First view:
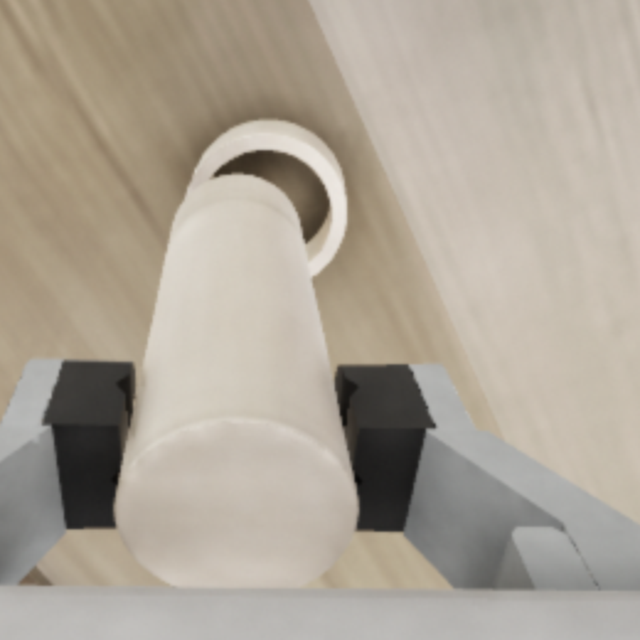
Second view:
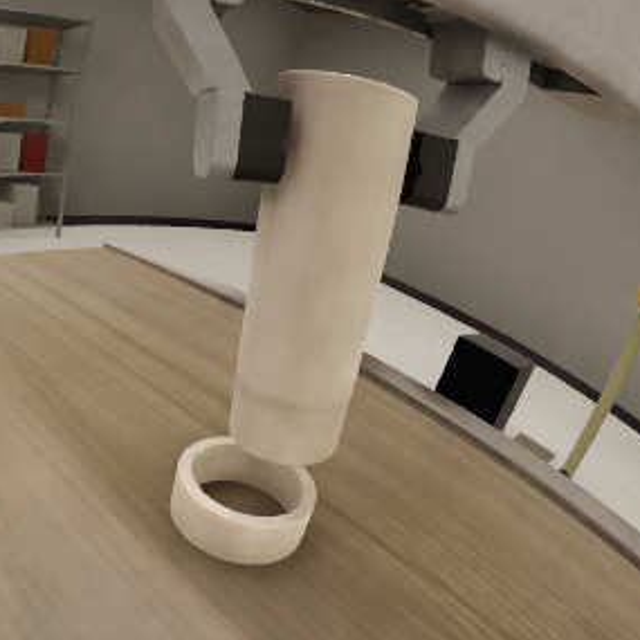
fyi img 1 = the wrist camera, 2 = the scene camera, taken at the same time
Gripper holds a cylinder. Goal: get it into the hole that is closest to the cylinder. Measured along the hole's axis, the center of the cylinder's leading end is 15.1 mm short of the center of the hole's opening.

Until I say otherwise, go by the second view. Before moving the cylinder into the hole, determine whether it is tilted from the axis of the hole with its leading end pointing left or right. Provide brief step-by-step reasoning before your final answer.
Leading end at (282, 434)
50 mm back along its center line: (319, 250)
If it were straight, that would be at (339, 253)
The difference has a component of 19.6 px left
At about 4.46 px/mm, that's 19.6 / 4.46 = 4.4 mm
Its tail end leans asin(4.4 / 50) = 5° that way, so its leading end points right
So: Right
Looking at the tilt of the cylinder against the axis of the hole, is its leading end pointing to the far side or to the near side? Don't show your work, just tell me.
Far side
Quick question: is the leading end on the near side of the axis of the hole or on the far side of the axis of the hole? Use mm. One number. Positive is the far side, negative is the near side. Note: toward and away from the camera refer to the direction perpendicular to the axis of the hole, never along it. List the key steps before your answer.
The second view: leading end at (282, 434), hole at (248, 477)
The first view: leading end at (235, 236), hole at (264, 217)
Let g be the gap along the axis, d the offset away from the second view's camera, and s the offset to the right in the second view
s ≈ 5.4 mm
In the second view it looks 13.6 mm out along the axis: 0.83 g + 0.56 d - 0.01 s = 13.6
In the first view it looks 5.4 mm out along the axis: 0.35 g + 0.88 d - 0.33 s = 5.4
Solving: g = 15.0 mm, d = 2.2 mm
So: 2.2
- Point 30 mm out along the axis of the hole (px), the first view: (256, 267)
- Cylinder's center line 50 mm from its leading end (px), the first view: (237, 349)
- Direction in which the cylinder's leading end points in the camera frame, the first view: [0.01, -0.51, 0.86]
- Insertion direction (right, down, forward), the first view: [0.11, -0.51, 0.85]
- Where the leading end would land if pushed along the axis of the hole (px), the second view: (268, 478)
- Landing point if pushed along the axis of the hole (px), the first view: (241, 213)
